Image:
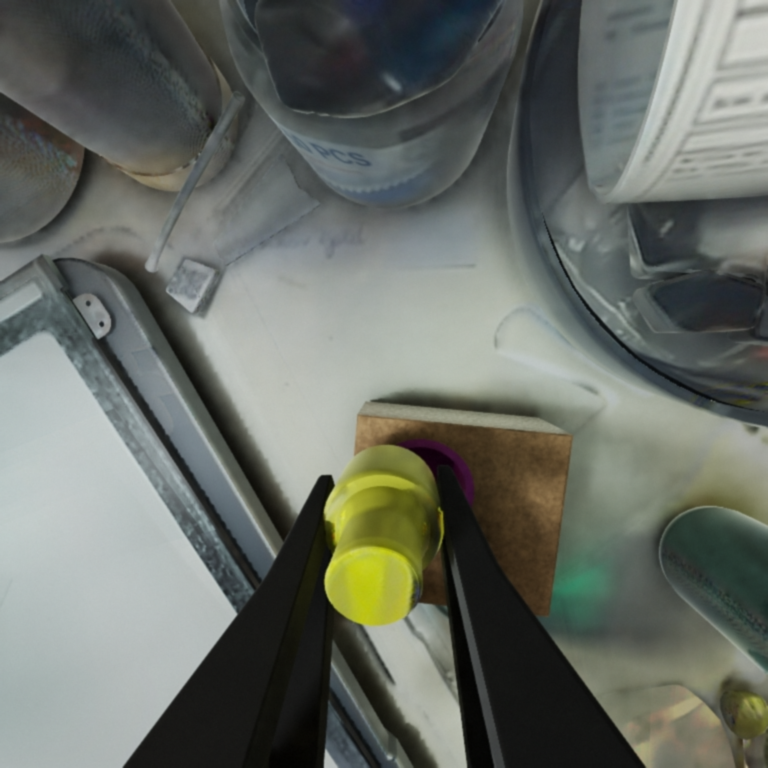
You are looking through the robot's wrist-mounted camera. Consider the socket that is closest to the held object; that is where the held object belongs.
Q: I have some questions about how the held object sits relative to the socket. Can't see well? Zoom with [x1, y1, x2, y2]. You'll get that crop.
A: [260, 360, 540, 640]
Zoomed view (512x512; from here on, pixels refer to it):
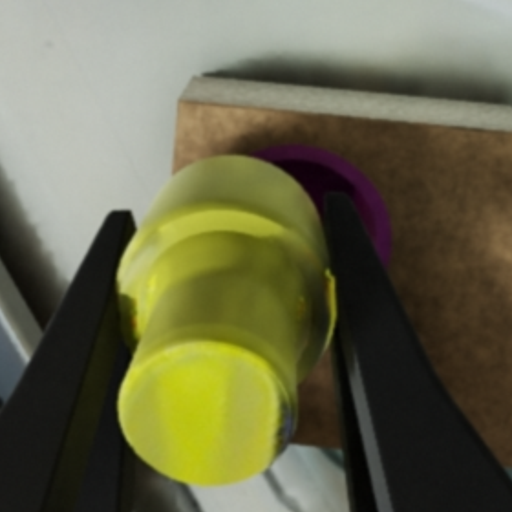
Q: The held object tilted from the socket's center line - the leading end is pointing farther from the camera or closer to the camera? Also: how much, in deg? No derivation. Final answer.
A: 1 deg farther
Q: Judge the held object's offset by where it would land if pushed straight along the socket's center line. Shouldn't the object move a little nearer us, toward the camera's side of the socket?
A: No
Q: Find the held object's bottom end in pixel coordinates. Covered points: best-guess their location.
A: (233, 244)
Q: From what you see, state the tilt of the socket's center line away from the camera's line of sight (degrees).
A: 20
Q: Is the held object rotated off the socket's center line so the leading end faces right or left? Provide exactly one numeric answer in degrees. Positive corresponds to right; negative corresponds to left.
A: 1
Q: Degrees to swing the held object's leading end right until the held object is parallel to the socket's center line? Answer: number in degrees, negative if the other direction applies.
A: -1
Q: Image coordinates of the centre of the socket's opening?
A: (293, 241)
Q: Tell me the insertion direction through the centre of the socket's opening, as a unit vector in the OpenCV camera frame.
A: [0.04, -0.09, 1.00]
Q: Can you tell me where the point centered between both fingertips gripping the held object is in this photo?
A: (229, 222)
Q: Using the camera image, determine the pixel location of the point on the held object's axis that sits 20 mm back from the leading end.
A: (225, 295)
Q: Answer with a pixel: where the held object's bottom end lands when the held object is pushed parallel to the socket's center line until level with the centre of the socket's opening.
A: (236, 214)
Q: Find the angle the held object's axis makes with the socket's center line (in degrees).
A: 2
